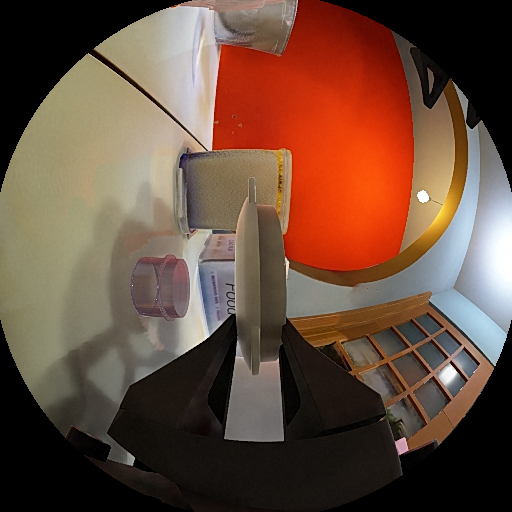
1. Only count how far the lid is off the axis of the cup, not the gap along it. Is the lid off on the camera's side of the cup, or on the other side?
the other side
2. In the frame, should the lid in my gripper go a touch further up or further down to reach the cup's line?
down
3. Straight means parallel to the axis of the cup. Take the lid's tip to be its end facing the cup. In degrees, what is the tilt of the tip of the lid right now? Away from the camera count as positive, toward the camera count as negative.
+3°
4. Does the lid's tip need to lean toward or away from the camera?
It needs to lean toward the camera.
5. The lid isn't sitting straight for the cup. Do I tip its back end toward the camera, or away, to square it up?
Away
